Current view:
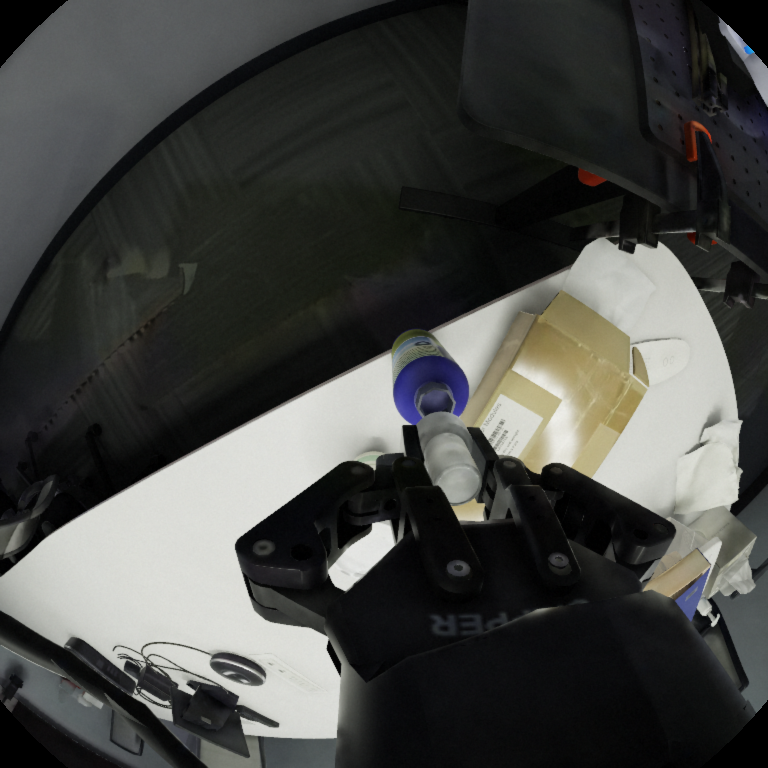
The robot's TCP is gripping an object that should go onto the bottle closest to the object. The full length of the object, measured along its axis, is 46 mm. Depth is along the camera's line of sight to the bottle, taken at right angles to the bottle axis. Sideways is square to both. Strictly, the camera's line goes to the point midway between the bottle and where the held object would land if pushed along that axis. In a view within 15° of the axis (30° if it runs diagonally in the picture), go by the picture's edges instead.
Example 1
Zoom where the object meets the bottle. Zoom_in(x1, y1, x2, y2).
zoom_in(340, 350, 490, 500)
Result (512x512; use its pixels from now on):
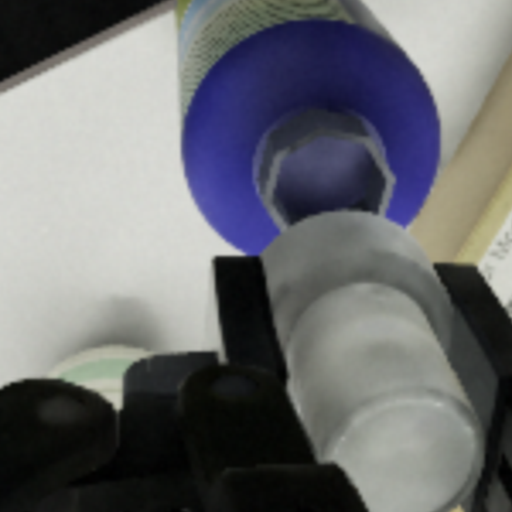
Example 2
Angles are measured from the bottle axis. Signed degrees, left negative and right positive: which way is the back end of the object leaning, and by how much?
+2°
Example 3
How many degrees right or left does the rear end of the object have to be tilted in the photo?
2° left.
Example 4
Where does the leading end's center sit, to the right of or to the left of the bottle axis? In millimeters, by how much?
left, 4.4 mm
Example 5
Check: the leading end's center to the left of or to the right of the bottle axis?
left
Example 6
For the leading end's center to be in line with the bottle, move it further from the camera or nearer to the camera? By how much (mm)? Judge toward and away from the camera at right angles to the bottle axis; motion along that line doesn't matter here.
nearer, 2.5 mm
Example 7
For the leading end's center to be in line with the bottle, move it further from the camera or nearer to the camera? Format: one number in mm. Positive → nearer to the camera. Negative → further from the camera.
+2.5
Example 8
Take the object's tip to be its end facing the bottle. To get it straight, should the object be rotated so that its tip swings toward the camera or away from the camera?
Toward the camera
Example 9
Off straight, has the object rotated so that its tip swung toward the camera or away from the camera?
Away from the camera
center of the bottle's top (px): (329, 191)
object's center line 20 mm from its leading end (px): (365, 362)
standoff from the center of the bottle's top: 35.3 mm
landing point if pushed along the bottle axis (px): (310, 212)
